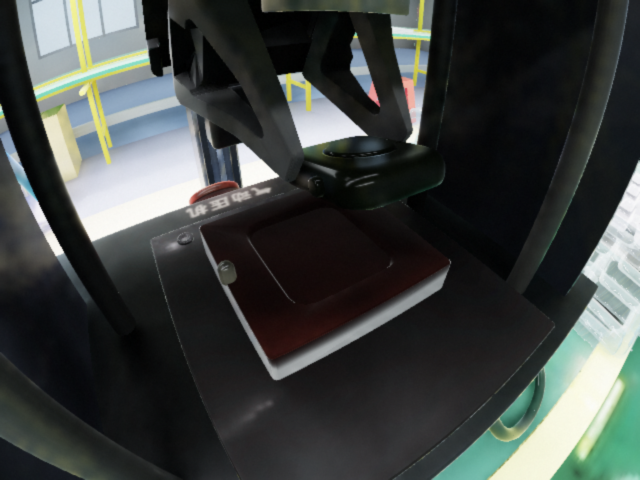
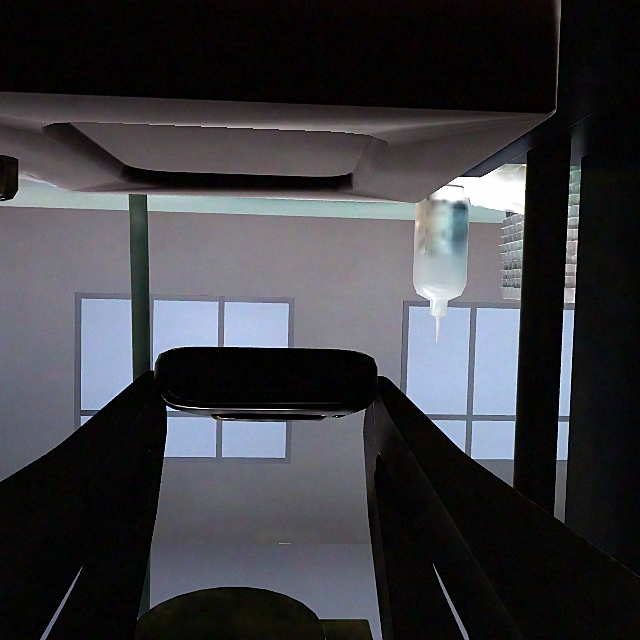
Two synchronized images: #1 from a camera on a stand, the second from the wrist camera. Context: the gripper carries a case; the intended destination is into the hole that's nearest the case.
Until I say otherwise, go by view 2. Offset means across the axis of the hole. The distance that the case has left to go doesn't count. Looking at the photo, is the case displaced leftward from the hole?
No
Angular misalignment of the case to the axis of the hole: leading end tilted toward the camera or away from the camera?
Away
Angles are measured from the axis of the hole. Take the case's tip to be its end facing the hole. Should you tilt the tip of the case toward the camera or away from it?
toward
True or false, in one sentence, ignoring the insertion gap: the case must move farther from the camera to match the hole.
False, it must not move farther from the camera.
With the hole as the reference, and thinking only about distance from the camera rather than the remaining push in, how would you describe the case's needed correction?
Closer to the camera
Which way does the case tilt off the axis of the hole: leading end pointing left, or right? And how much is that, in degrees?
1° right
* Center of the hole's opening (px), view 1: [317, 242]
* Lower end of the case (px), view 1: [362, 179]
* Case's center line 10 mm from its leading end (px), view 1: [359, 149]
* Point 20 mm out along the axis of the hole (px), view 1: [317, 201]
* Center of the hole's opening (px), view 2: [231, 166]
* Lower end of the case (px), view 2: [269, 361]
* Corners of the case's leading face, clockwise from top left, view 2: [146, 343], [383, 348], [354, 374], [189, 371]
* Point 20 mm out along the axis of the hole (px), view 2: [228, 285]
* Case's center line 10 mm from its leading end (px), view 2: [268, 413]
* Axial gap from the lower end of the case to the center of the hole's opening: 35 mm
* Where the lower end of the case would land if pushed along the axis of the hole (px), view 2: [273, 183]
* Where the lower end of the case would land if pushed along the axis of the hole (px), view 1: [354, 260]
